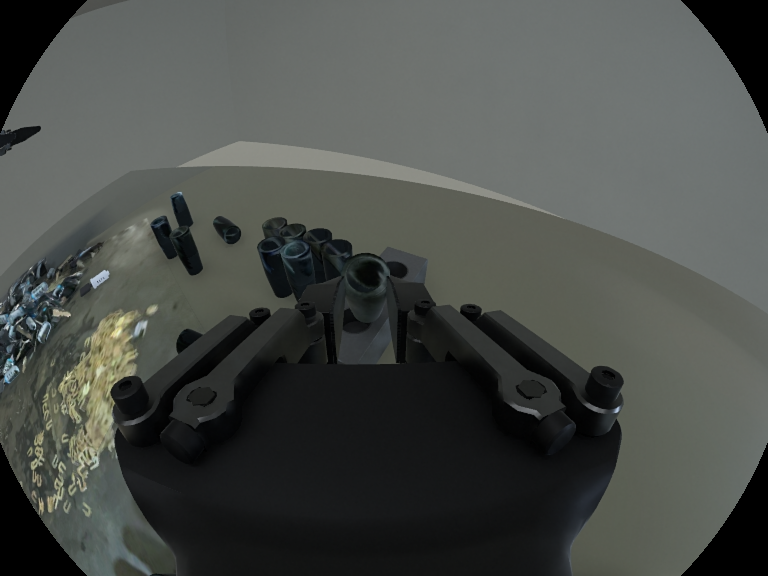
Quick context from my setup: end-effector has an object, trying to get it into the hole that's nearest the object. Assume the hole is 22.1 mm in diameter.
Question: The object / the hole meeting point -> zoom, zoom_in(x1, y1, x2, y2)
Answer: zoom_in(310, 220, 470, 380)
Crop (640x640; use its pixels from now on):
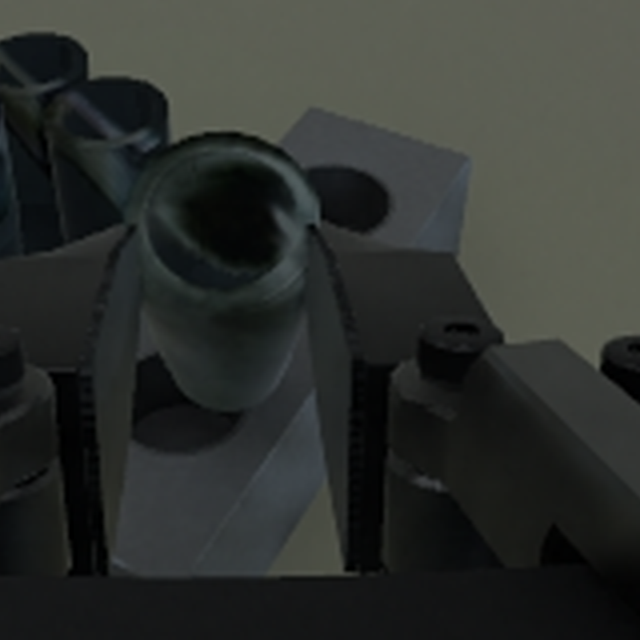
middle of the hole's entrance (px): (178, 399)
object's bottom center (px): (227, 356)
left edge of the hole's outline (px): (111, 403)
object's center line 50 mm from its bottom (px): (221, 224)
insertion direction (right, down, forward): [-0.02, 0.73, 0.68]
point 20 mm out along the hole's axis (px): (170, 313)
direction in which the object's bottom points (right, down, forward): [-0.04, 0.39, 0.92]
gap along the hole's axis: 7.2 mm
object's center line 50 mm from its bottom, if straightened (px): (218, 98)
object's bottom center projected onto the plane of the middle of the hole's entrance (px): (228, 385)
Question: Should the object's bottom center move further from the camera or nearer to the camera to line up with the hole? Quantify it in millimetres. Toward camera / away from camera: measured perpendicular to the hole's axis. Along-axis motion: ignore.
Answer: nearer, 2.3 mm
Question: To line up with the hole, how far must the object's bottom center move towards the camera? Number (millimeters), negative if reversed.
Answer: 2.3
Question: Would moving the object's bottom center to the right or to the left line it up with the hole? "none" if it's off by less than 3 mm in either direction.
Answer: left
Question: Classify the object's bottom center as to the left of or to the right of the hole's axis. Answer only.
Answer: right
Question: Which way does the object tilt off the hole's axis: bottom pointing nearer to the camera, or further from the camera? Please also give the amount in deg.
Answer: further, 24°
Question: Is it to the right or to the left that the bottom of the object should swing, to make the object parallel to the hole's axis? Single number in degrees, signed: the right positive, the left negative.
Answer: -1
